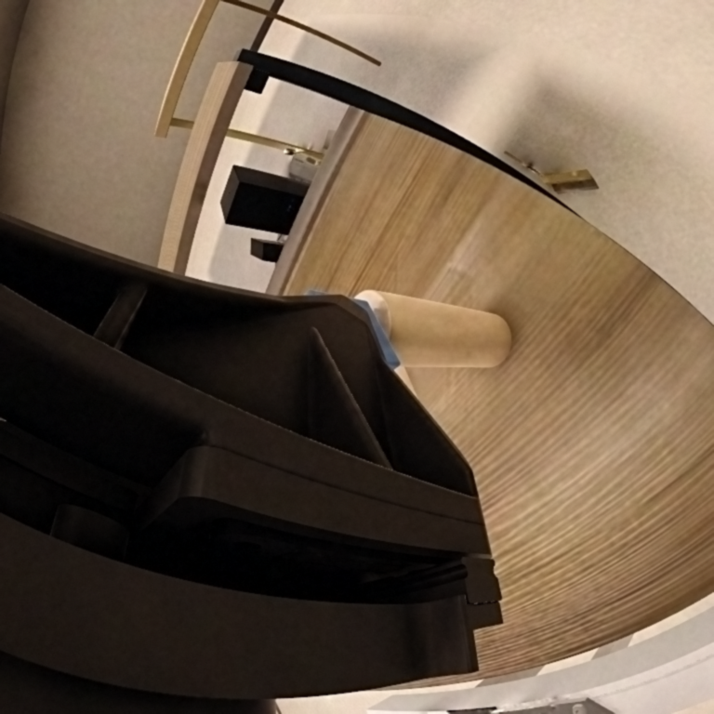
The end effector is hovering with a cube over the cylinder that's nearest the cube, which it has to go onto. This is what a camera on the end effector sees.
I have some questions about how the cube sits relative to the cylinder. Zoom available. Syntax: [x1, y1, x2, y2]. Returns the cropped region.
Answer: [270, 210, 470, 410]
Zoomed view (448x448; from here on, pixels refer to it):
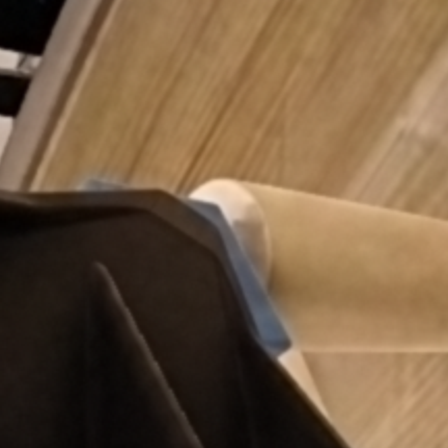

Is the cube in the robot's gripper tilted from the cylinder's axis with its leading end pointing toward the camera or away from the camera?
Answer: away

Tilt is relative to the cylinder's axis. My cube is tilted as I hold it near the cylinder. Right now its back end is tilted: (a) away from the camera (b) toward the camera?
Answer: b

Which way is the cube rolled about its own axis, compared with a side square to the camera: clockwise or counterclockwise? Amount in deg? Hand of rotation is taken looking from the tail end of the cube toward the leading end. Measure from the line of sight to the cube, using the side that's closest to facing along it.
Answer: 33.7° counterclockwise

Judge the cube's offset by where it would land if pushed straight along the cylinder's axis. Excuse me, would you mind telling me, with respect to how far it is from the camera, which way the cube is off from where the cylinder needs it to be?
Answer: Too near the camera

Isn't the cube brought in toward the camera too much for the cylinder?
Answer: Yes
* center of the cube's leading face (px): [191, 322]
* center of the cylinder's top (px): [210, 263]
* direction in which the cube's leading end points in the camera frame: [0.61, 0.01, 0.79]
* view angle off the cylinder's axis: 52.3°
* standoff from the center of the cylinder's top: 8 mm
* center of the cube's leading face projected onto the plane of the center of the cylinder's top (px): [227, 323]
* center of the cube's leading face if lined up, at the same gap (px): [175, 260]
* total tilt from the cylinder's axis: 15.3°
